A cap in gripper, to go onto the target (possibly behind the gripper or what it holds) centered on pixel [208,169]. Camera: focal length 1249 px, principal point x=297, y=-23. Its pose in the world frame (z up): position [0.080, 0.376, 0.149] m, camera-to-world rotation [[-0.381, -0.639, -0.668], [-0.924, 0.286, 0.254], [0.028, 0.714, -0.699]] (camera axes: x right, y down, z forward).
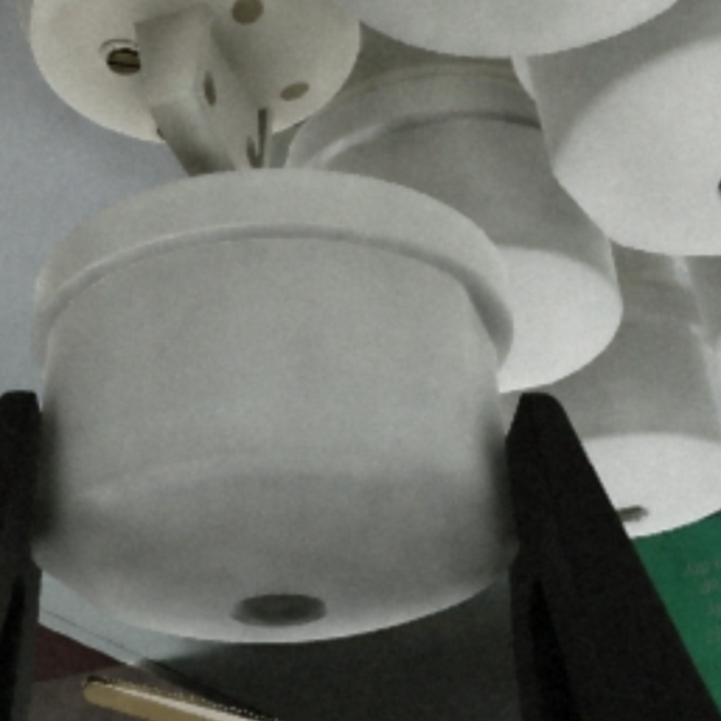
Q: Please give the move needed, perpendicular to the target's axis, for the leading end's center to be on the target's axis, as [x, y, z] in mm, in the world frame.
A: [2.0, 7.1, 0.0]
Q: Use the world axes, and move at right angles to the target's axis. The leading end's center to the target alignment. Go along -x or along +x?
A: +x
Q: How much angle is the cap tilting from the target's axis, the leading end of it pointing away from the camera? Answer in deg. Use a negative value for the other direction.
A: -0.6
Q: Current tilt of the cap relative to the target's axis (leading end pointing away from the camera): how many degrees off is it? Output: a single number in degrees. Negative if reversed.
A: -0.6
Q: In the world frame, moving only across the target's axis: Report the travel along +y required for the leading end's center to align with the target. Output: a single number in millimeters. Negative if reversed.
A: 7.1
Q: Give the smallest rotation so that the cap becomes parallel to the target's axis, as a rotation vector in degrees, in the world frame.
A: [0, 1, 0]
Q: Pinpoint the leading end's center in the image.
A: x=272, y=302
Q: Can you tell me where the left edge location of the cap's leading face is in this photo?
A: x=37, y=305
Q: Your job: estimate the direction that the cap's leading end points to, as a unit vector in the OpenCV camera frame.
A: [-0.03, -0.72, 0.69]
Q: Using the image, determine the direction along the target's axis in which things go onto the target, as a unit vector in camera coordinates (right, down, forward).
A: [-0.03, -0.71, 0.70]
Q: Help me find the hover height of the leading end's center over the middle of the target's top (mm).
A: 18.3 mm
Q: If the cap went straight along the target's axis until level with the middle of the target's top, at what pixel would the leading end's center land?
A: x=270, y=163
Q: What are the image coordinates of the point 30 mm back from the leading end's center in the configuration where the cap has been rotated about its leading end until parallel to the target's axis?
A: x=277, y=596
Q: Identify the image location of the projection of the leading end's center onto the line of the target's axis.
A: x=205, y=308
